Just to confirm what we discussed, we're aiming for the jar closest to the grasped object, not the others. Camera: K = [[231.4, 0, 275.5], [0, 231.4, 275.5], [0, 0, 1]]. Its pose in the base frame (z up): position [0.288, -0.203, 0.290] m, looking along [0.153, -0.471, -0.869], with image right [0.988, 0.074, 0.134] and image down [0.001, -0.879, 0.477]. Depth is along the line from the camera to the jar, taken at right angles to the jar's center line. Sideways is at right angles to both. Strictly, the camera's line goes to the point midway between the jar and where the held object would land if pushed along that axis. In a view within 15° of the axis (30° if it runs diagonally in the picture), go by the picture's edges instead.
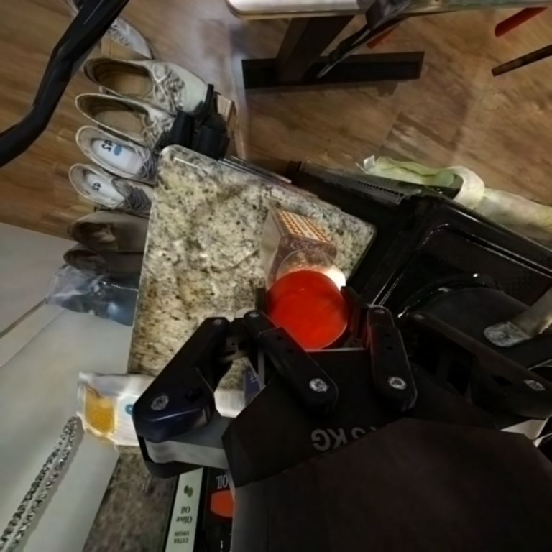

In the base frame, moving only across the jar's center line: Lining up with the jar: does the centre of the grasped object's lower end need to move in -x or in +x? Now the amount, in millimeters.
+x, 10 mm

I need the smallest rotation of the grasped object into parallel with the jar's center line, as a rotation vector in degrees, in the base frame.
[0, 3, 0]

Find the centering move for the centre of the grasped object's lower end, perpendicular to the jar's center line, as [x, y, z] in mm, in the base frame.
[10.3, 6.5, 0.0]

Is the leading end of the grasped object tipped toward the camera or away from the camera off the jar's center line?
Away

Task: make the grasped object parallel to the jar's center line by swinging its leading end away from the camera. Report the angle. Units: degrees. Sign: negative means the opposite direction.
-2
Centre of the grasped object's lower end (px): [302, 304]
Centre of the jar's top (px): [313, 290]
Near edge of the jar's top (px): [302, 264]
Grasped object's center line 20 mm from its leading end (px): [307, 321]
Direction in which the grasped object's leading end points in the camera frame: [-0.08, -0.47, 0.88]
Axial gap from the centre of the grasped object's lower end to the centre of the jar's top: 8 mm
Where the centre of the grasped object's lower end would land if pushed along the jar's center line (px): [299, 297]
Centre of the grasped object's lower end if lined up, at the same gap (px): [316, 296]
